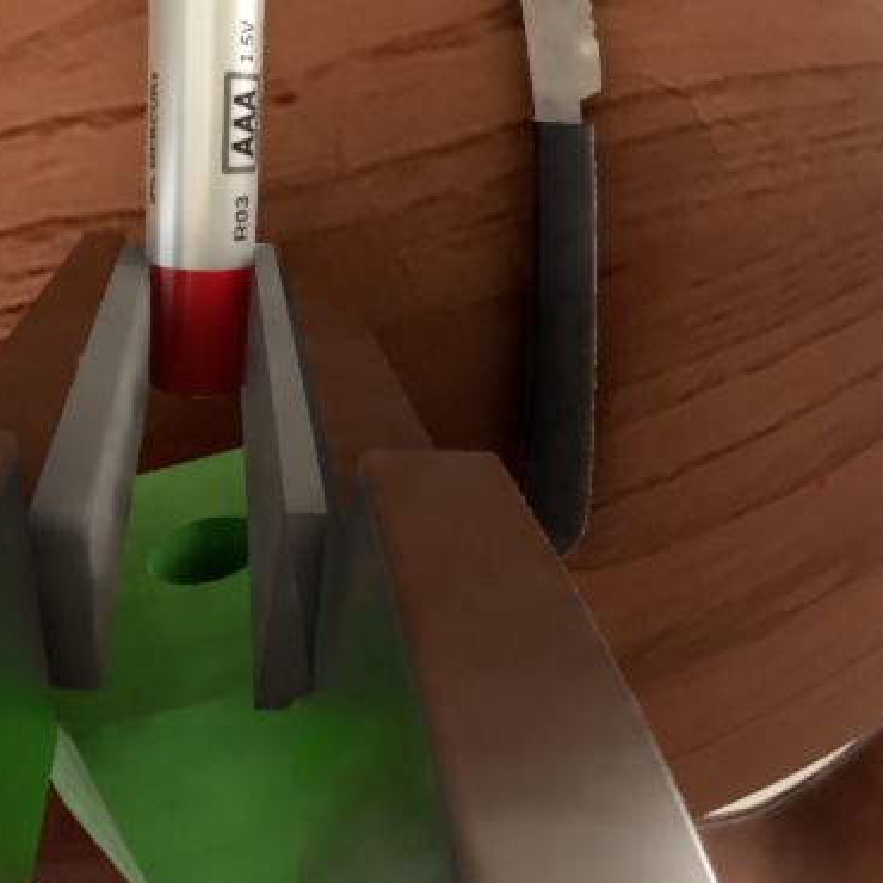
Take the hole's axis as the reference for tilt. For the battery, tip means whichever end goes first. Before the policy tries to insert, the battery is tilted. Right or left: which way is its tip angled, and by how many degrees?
Left, 15 degrees
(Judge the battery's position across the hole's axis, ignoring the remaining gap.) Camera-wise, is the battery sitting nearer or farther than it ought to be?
farther
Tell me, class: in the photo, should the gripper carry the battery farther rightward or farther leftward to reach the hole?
It should carry it farther leftward.
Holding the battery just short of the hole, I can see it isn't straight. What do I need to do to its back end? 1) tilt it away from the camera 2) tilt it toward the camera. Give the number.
1
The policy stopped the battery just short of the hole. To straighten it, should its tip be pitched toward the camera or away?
Its tip should be pitched toward the camera.
